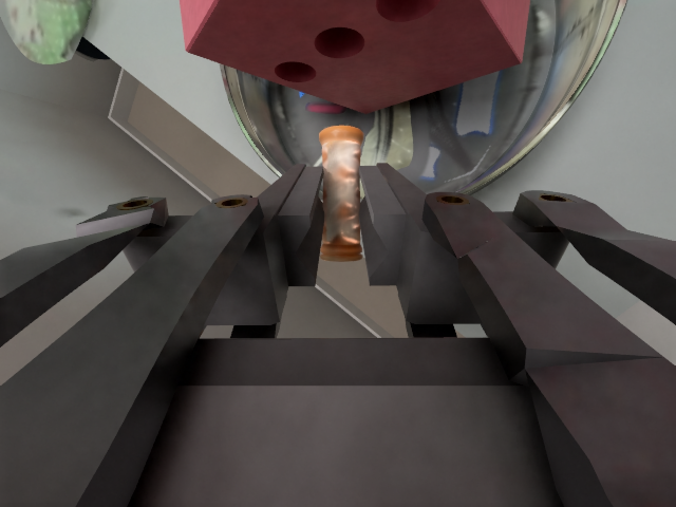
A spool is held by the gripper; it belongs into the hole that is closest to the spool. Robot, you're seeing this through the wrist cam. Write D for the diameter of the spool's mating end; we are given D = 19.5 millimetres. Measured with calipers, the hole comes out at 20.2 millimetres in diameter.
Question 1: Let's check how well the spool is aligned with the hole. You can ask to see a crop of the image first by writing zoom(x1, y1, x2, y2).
zoom(120, 0, 480, 360)
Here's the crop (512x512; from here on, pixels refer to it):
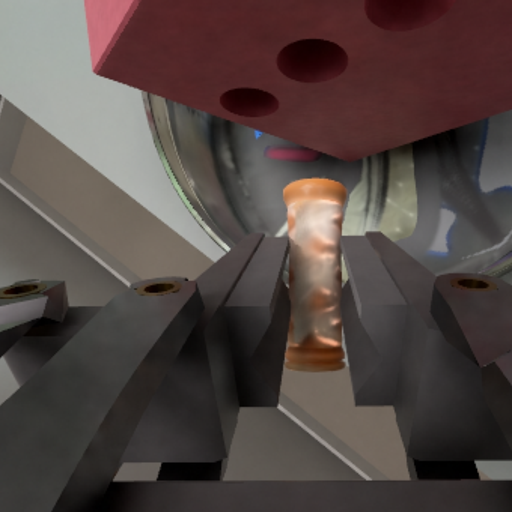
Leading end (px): (315, 190)
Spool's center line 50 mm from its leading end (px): (315, 351)
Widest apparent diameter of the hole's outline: 72 px
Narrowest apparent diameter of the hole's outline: 44 px
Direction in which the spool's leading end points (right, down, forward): [0.00, -0.99, -0.11]
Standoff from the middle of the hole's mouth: 0.0329 m
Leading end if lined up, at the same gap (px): (312, 188)
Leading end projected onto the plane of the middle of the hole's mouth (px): (314, 66)

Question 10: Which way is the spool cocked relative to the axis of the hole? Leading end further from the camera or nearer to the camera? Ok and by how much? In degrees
Further, 6°

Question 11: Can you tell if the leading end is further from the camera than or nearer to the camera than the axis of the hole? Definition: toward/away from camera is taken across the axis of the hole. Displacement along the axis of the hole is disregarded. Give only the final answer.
Further

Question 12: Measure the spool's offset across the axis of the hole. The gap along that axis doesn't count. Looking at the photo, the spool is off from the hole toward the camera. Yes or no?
No

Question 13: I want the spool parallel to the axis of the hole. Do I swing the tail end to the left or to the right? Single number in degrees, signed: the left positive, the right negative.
0
